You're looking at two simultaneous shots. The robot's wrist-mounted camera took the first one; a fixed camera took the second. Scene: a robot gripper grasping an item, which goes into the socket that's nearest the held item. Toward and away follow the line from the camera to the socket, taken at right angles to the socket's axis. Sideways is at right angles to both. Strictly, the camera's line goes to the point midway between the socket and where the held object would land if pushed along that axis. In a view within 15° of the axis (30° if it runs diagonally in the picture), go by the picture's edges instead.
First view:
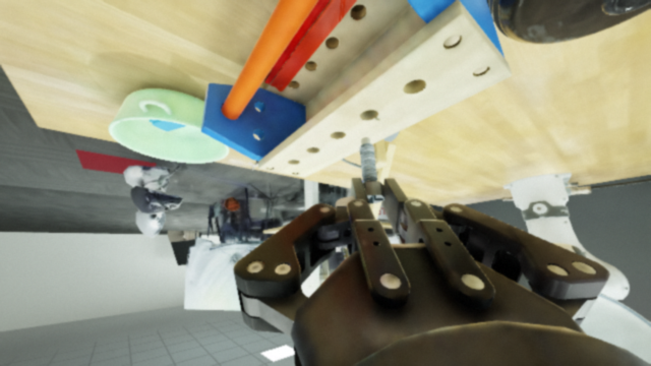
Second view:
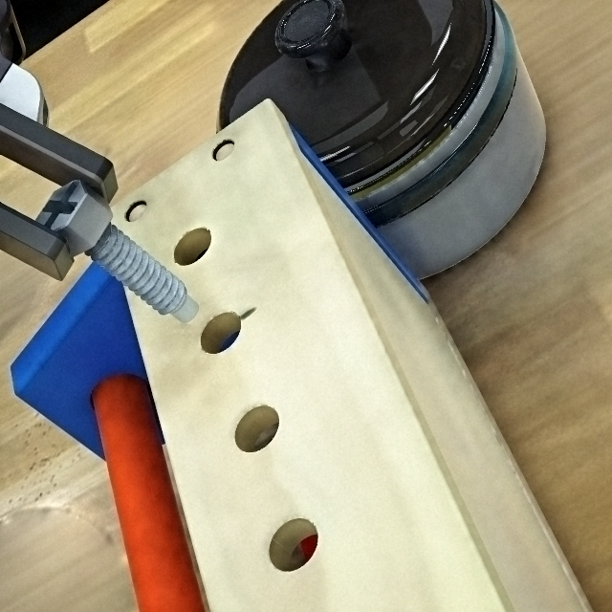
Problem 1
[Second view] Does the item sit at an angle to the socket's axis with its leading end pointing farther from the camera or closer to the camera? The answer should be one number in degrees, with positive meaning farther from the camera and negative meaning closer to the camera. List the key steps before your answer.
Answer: Leading end at [190, 313]
50 mm back along its center line: [63, 209]
If it were straight, that would be at [80, 211]
The difference has a component of 14.8 px farther from the camera
At about 2.14 px/mm, that's 14.8 / 2.14 = 6.9 mm
Its rear end leans asin(6.9 / 50) = 8° that way, so its leading end points closer to the camera
So: -8
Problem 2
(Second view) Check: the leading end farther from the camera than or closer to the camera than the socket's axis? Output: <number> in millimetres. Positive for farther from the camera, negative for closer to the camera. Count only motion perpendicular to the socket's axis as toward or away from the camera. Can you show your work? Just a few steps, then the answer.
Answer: The second view: leading end at [190, 313], socket at [220, 332]
The first view: leading end at [365, 139], socket at [369, 115]
Let g be the gap along the axis, d the offset away from the second view's camera, and s the offset downward in the second view
s ≈ 1.9 mm
In the second view it looks 9.9 mm out along the axis: 0.75 g + 0.66 d = 9.9
In the first view it looks 18.1 mm out along the axis: 0.85 g - 0.45 d - 0.26 s = 18.1
Solving: g = 18.6 mm, d = -6.2 mm
So: -6.2
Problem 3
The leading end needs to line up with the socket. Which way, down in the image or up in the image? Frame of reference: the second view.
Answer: Up
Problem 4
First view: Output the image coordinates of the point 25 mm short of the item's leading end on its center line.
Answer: [368, 167]
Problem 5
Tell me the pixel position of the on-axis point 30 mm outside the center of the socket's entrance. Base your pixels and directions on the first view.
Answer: [372, 149]
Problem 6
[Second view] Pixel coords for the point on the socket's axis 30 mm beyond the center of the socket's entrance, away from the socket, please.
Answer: [161, 277]
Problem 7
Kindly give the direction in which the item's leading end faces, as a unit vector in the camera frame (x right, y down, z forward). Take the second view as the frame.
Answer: [0.61, 0.54, 0.58]
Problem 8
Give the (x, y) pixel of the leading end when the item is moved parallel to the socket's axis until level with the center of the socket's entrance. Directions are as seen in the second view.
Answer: [226, 346]
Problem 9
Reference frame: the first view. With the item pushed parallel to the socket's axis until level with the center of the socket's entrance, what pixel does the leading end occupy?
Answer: [363, 119]
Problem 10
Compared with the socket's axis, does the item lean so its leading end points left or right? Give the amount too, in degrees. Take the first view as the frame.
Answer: 1° left
